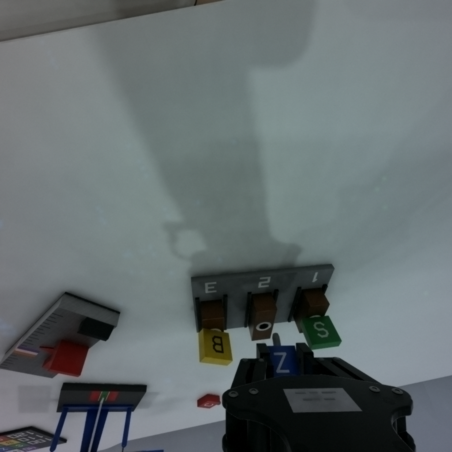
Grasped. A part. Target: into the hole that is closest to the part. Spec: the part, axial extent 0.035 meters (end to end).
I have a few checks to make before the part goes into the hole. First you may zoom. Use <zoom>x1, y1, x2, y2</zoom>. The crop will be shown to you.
<zoom>240, 300, 340, 400</zoom>
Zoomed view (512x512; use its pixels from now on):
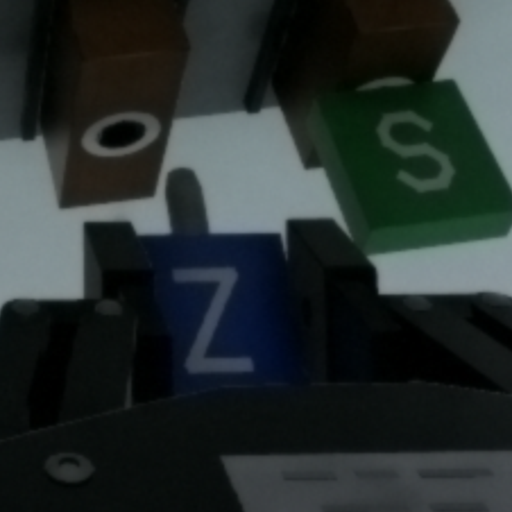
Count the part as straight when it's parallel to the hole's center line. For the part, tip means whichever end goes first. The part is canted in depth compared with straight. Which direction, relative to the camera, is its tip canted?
Toward the camera
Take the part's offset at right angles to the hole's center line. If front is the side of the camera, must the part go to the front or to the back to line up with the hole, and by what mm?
To the back, 7.3 mm.
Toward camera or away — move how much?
7.3 mm away from the camera.
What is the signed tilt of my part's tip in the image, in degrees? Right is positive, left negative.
8°
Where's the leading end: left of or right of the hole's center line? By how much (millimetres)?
right, 7.8 mm
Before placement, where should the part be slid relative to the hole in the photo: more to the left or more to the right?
It should be slid more to the left.
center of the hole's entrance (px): (121, 134)
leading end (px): (180, 172)
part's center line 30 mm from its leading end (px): (215, 382)
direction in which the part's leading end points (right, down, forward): [-0.02, -0.69, 0.72]
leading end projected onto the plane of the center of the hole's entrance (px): (158, 101)
